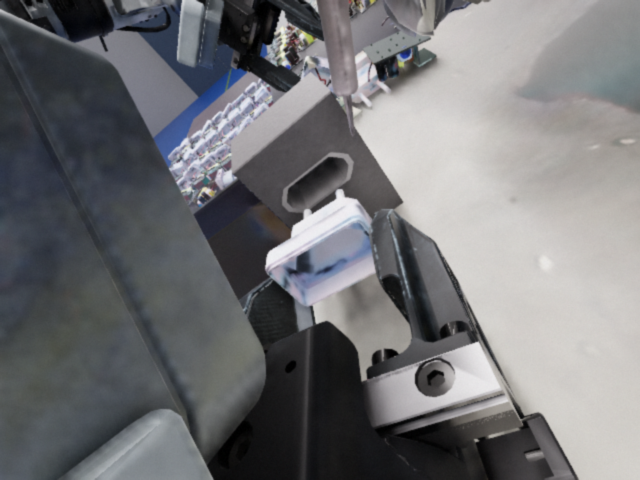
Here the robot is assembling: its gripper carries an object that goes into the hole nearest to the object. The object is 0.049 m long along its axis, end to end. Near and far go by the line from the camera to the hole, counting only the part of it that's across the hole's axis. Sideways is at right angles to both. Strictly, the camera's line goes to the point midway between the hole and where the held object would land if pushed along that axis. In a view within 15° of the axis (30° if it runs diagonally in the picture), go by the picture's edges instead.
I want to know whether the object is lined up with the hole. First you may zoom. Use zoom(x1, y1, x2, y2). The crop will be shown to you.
zoom(230, 130, 390, 290)
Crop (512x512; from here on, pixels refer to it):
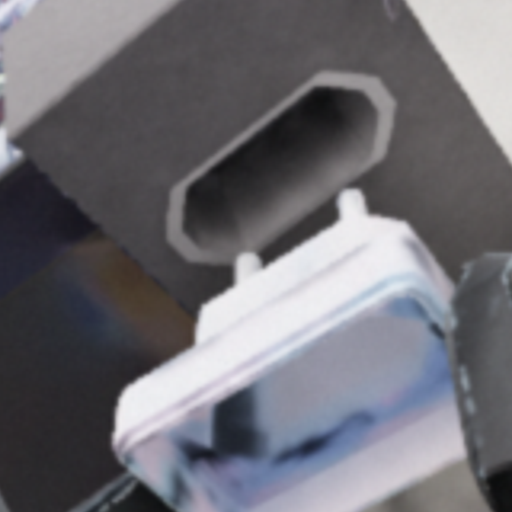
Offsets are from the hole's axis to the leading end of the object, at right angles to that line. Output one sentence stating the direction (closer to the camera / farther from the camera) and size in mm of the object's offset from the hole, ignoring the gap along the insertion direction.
The object is 2.7 mm farther from the camera.
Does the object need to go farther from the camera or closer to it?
Closer to the camera, by 2.7 mm.
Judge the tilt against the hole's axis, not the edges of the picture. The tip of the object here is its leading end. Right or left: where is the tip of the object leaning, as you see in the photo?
right
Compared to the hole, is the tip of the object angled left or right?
Right.
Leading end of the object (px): x=298, y=226
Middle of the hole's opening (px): x=279, y=172
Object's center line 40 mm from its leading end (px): x=315, y=393
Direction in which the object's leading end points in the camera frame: [-0.05, -0.61, 0.79]
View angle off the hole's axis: 29°
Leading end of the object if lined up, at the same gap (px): x=297, y=210
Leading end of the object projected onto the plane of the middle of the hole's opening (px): x=280, y=188
